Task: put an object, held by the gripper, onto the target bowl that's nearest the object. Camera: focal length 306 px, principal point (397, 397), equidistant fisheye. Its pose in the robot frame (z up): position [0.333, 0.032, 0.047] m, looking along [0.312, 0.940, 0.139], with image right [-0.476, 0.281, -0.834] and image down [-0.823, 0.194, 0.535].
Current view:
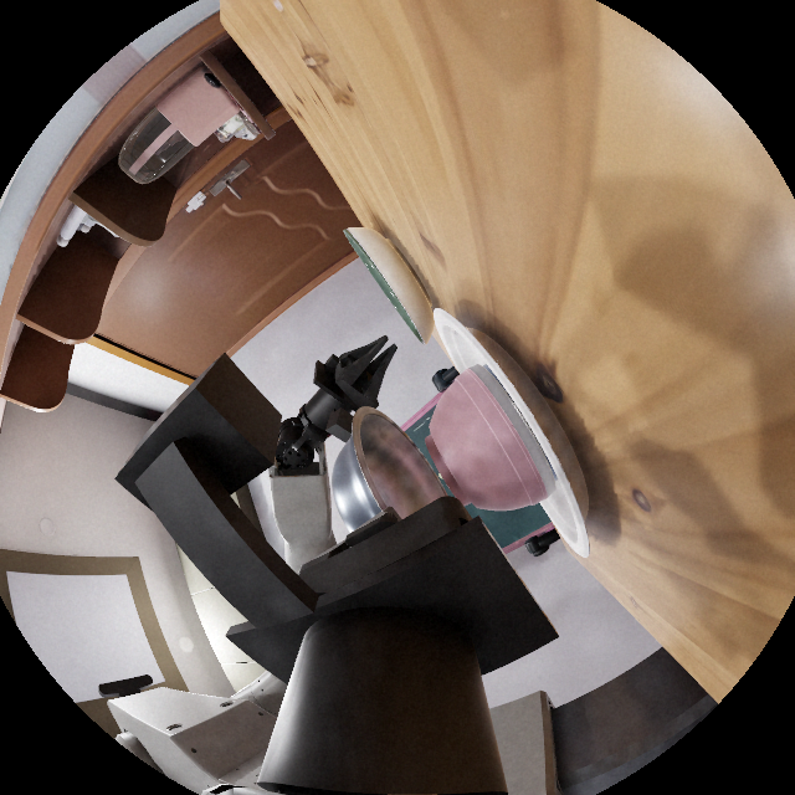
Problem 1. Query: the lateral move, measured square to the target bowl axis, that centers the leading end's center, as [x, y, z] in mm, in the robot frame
[-3.2, 5.9, 0.0]
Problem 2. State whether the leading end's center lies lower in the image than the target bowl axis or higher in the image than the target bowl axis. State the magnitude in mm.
Higher, 3.4 mm
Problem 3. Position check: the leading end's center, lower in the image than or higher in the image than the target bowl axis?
Higher
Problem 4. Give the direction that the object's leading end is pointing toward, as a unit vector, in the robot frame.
[0.02, -0.08, -1.00]
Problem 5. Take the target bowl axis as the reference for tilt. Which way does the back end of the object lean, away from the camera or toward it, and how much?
Away from the camera, 5 degrees.
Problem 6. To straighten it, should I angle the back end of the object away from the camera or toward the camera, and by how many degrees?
Toward the camera, 5 degrees
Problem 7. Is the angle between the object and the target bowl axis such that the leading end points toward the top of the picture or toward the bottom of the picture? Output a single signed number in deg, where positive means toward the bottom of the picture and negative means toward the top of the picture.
-1
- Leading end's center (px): (416, 483)
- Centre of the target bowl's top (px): (445, 471)
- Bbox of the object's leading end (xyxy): [354, 405, 465, 570]
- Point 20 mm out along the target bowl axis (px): (425, 483)
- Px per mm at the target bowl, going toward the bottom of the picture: 1.2
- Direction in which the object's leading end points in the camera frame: [0.80, -0.56, -0.21]
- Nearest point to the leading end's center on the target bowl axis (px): (420, 486)
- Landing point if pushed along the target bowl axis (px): (442, 468)
